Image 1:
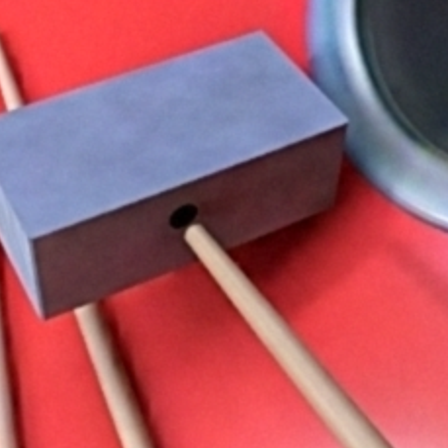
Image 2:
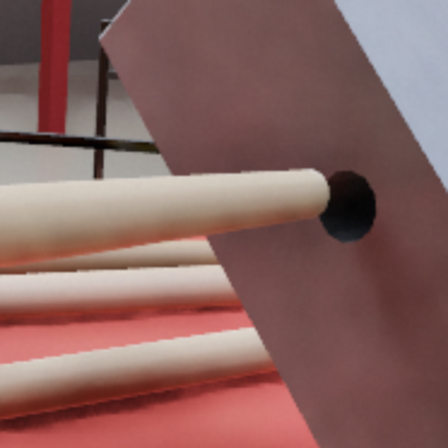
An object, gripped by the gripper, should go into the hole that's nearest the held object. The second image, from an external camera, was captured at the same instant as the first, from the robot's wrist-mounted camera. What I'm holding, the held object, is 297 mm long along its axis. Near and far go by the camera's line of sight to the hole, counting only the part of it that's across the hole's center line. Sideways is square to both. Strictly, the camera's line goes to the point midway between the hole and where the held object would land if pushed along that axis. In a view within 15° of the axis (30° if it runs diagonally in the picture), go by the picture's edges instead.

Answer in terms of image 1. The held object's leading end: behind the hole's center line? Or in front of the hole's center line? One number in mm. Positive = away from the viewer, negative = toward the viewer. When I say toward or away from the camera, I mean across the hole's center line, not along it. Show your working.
Image 1: leading end at (192, 231), hole at (183, 216)
Image 2: leading end at (312, 193), hole at (346, 206)
Let g be the gap along the axis, d the offset away from image 1's camera, and s the offset to the right in image 1
s ≈ -0.2 mm
In image 1 it looks 3.5 mm out along the axis: 0.8 g + 0.6 d = 3.5
In image 2 it looks -1.6 mm across the axis (down is positive): 0.76 d + 0.65 s = -1.6
Solving: g = 5.8 mm, d = -1.9 mm
Answer: -1.9
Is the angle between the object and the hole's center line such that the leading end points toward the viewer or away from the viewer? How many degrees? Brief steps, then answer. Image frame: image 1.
Leading end at (192, 231)
30 mm back along its center line: (274, 331)
If it were straight, that would be at (271, 342)
The difference has a component of 6.6 px toward the viewer
At about 2.6 px/mm, that's 6.6 / 2.6 = 2.5 mm
Its tail end leans asin(2.5 / 30) = 5° that way, so its leading end points away from the viewer
Answer: 5 degrees away
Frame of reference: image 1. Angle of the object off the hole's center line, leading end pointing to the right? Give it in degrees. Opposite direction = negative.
-3
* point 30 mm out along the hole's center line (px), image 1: (259, 323)
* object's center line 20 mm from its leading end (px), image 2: (163, 209)
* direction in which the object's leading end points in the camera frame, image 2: [0.73, -0.19, 0.66]
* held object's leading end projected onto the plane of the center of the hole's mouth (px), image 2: (354, 186)
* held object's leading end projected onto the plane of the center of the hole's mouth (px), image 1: (179, 212)
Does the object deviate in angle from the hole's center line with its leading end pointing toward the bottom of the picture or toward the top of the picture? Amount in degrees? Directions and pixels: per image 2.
2 degrees down
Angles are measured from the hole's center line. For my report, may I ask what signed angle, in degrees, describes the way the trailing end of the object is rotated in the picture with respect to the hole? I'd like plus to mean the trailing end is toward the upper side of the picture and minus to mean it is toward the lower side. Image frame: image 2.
+2°
